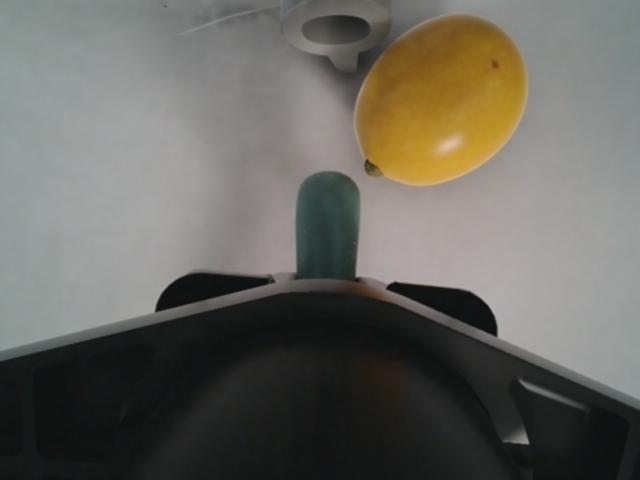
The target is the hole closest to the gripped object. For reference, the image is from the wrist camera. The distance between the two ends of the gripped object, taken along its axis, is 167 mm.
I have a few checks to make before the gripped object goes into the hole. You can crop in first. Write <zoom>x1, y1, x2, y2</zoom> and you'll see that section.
<zoom>140, 0, 500, 360</zoom>
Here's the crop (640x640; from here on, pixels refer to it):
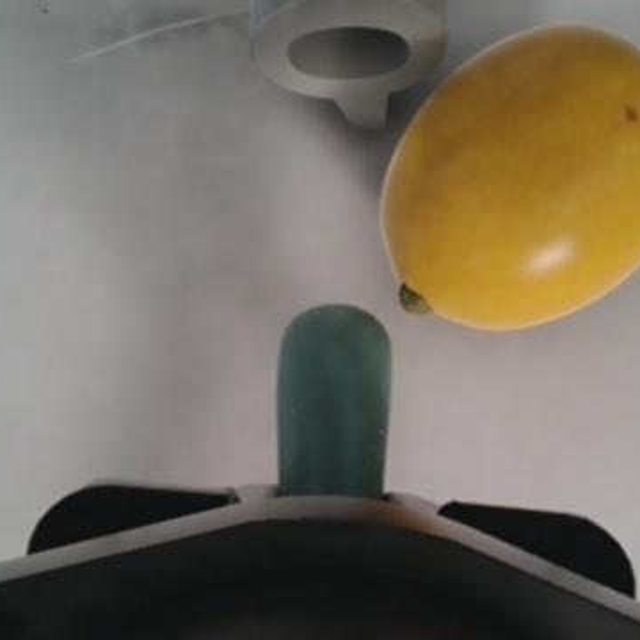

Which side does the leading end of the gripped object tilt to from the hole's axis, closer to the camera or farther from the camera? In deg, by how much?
farther, 4°

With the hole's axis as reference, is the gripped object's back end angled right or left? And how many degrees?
left, 4°

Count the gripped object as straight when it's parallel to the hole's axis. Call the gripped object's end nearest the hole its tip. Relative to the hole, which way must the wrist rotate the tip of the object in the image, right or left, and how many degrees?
Left, 4 degrees

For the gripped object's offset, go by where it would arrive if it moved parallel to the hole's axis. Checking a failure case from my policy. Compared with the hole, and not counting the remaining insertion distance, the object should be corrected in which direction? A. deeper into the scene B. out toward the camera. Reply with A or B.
B

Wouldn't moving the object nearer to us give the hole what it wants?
Yes

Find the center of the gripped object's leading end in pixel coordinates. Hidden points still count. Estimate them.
(338, 305)

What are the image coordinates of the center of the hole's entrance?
(348, 54)

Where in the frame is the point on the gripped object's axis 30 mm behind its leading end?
(330, 445)

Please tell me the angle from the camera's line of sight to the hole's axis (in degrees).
63°

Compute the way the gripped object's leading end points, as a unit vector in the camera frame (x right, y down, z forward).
[0.06, -1.00, 0.03]

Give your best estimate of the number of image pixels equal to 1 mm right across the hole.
4.8

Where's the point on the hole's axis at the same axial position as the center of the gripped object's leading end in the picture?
(348, 303)

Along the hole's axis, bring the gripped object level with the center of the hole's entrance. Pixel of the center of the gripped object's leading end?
(338, 60)
